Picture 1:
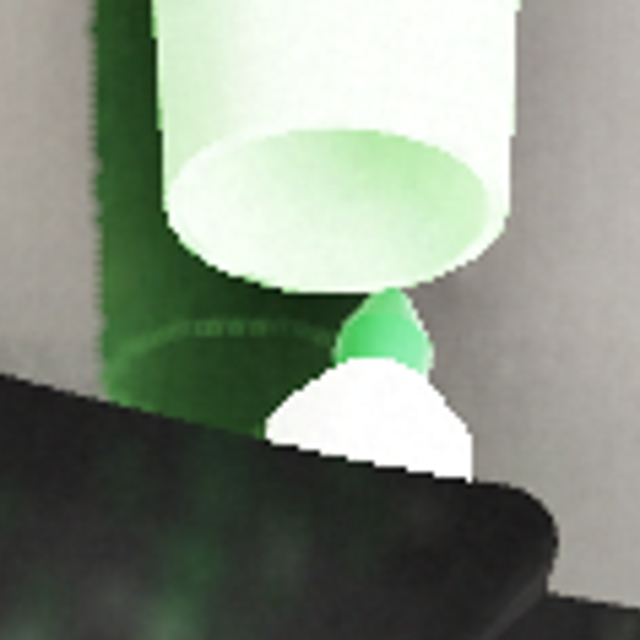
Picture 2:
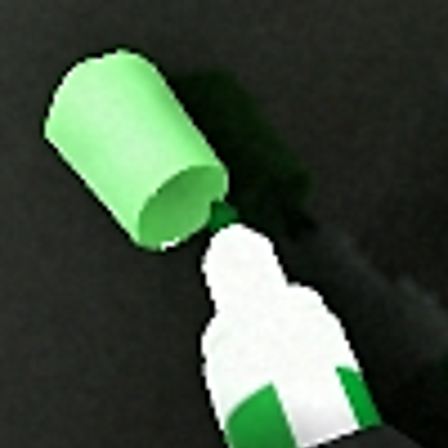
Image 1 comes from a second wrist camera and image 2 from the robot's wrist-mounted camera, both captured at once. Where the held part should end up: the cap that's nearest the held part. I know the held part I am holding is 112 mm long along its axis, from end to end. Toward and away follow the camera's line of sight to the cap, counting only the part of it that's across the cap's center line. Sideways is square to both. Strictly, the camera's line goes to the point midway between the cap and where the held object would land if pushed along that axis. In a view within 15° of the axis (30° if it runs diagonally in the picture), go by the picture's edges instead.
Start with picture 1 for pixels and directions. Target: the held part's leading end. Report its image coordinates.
[390, 297]
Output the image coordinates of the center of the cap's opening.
[337, 212]
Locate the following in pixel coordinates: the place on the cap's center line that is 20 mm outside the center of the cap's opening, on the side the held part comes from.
[340, 622]
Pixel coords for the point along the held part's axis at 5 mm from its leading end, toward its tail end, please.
[379, 379]
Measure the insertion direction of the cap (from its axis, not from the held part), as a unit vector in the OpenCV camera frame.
[-0.03, -0.93, 0.36]
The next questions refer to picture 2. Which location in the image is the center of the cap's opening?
[181, 206]
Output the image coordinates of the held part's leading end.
[216, 201]
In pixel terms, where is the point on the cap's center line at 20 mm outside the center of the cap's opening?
[265, 314]
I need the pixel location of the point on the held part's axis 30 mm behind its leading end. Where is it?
[293, 405]
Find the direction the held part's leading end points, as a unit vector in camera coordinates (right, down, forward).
[-0.30, -0.63, 0.72]
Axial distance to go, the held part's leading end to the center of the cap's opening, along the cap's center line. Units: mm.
2.7 mm
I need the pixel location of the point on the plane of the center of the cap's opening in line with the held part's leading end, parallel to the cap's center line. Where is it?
[205, 188]
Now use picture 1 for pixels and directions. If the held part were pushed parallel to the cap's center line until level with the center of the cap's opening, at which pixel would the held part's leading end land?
[389, 246]
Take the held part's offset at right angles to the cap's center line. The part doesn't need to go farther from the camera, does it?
No, it doesn't.
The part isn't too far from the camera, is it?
Yes, it is.
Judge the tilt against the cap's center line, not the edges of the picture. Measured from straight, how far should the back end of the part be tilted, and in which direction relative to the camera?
14°, away from the camera
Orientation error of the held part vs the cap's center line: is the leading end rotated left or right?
right
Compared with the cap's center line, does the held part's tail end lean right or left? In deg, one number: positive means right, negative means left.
-7
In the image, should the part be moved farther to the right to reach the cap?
No
